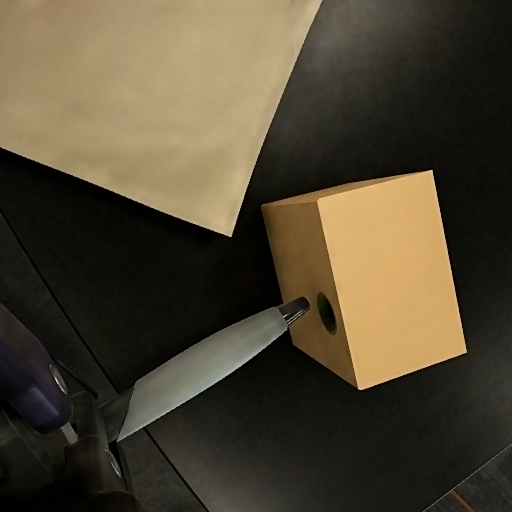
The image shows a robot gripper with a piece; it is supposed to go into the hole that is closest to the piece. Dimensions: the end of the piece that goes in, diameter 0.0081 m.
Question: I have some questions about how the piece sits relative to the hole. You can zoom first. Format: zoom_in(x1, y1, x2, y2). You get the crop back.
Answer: zoom_in(170, 220, 370, 420)
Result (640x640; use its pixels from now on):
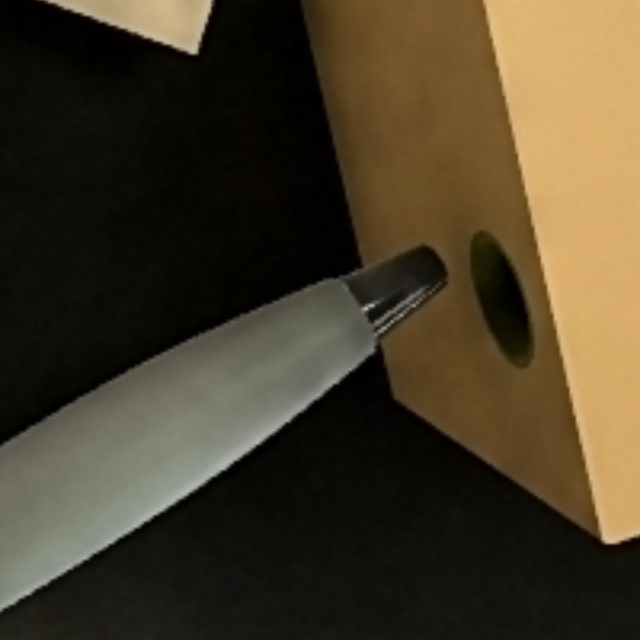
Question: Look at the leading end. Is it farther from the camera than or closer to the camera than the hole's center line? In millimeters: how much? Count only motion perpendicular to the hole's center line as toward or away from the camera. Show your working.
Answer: Leading end at (436, 263), hole at (501, 299)
Gap along the axis ≈ 2.8 mm
Pushed straight in, it lands at (466, 254)
Its miss has a component of 18.6 px farther from the camera
Scale that way ≈ 4.03 px/mm
Offset = 18.6 / 4.03 = 4.6 mm
Answer: farther, 4.6 mm
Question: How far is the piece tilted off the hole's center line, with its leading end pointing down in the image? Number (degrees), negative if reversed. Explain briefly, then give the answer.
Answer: Leading end at (436, 263)
30 mm back along its center line: (122, 453)
If it were straight, that would be at (87, 369)
The difference has a component of 90.9 px down in the image
At about 12.93 px/mm, that's 90.9 / 12.93 = 7.0 mm
Its tail end leans asin(7.0 / 30) = 13° that way, so its leading end points up in the image
Answer: -13
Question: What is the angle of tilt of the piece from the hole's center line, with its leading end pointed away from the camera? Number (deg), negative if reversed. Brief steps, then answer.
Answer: If it were straight, the piece would be seen about 72° from end-on
It's seen about 72° from end-on
Its tail end leans 72 - 72 = 0°
Answer: 0
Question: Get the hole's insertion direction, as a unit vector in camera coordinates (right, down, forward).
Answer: [0.94, -0.26, 0.24]
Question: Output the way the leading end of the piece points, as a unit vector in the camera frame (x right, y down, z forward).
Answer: [0.84, -0.47, 0.27]
